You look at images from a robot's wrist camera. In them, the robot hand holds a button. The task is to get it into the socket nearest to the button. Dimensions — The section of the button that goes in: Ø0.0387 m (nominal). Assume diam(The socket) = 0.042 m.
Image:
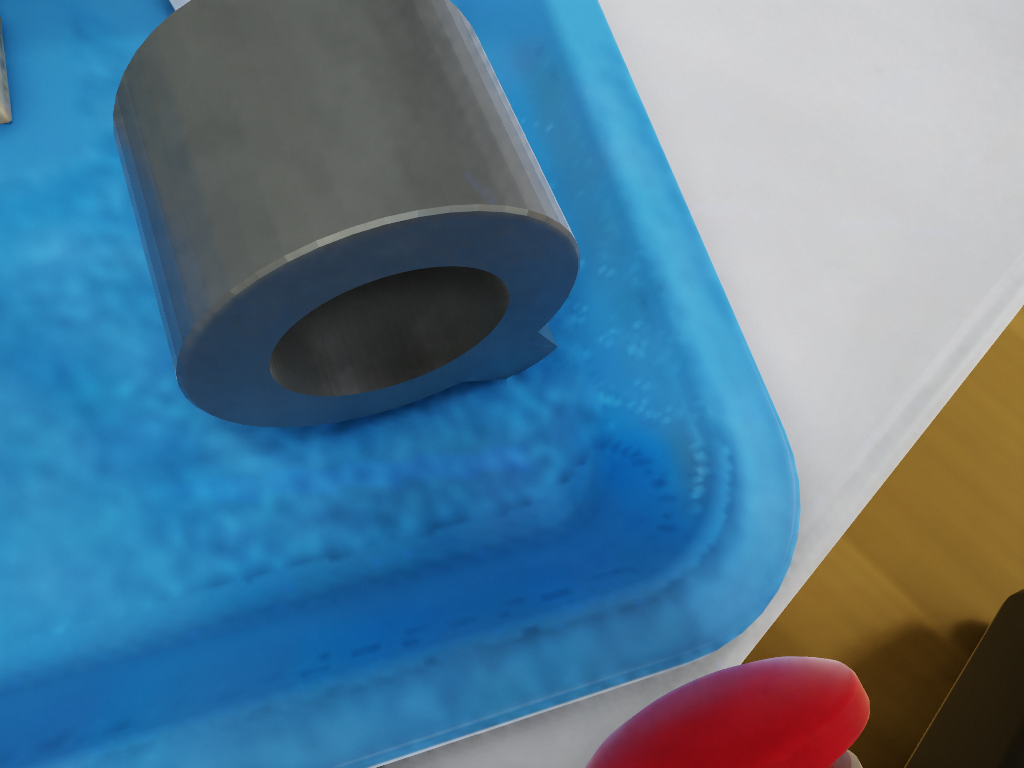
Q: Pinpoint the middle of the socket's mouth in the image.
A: (394, 338)

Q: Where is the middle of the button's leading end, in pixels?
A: (693, 694)

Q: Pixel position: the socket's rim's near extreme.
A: (360, 285)

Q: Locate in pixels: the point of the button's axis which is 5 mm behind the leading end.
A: (712, 732)

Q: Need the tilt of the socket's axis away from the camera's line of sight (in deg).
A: 65°

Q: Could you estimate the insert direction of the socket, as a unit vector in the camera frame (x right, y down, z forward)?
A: [-0.37, -0.88, 0.31]

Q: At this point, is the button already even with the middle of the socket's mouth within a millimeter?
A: no

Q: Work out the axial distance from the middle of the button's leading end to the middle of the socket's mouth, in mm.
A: 67.6 mm

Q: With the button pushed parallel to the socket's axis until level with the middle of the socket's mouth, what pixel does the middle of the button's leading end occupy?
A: (504, 265)

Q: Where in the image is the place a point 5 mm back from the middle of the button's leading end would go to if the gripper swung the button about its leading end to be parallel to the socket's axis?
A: (711, 734)

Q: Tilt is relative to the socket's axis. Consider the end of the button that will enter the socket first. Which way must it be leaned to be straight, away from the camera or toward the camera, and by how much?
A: Away from the camera, 4°

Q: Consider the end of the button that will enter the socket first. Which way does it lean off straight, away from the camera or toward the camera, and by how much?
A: Toward the camera, 4°

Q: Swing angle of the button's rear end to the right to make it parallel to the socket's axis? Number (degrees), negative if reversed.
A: -3

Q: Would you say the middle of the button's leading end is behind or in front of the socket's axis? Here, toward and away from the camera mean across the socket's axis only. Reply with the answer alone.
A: in front

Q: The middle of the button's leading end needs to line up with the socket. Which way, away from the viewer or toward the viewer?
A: away

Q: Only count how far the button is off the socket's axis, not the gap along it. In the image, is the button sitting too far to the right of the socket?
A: Yes

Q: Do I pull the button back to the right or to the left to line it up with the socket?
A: left
